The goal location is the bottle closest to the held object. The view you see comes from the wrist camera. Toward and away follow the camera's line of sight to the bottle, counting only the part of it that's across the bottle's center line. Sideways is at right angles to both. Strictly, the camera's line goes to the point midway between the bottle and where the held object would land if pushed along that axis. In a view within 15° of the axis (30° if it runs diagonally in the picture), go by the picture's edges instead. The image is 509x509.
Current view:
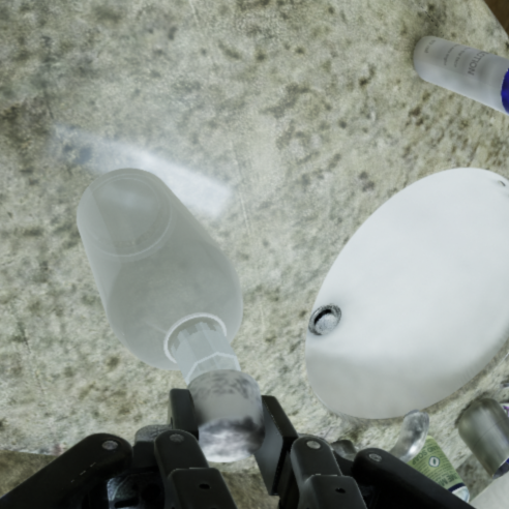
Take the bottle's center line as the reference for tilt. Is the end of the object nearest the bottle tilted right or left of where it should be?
right
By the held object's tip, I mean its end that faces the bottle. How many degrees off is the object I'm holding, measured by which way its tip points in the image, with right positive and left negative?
17°
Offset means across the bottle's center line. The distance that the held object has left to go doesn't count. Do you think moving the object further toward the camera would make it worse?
No
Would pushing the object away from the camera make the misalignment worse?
Yes
